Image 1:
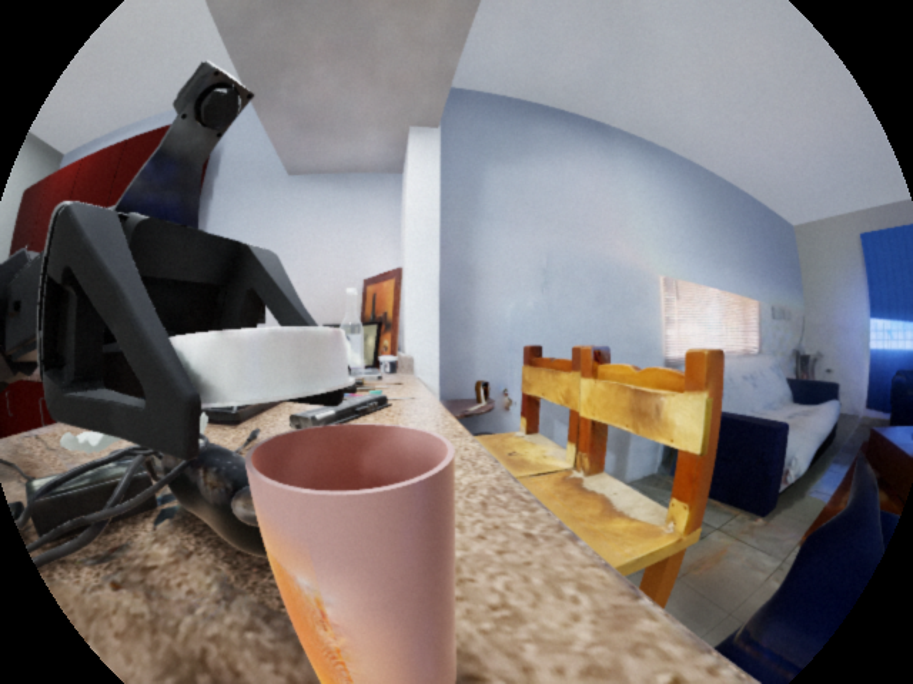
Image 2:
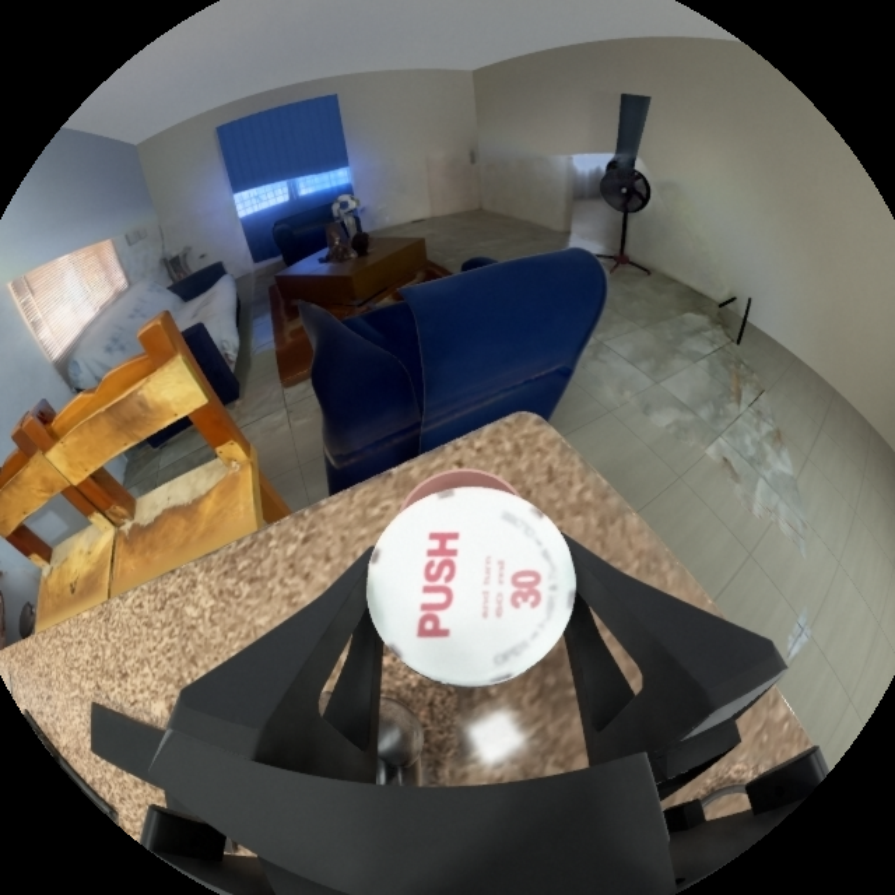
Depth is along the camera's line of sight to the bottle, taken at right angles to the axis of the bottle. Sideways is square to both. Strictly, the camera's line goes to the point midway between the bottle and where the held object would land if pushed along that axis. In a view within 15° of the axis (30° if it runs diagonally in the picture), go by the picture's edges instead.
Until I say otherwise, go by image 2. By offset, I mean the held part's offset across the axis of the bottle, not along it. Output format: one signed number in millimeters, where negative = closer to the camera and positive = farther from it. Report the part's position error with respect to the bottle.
-31
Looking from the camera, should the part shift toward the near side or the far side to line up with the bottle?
Far side
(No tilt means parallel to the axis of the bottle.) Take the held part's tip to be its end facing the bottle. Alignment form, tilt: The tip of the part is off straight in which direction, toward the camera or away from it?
The tip is off straight by 4° away from the camera.
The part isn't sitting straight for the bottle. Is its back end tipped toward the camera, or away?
Toward
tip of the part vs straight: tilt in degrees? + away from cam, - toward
+4°
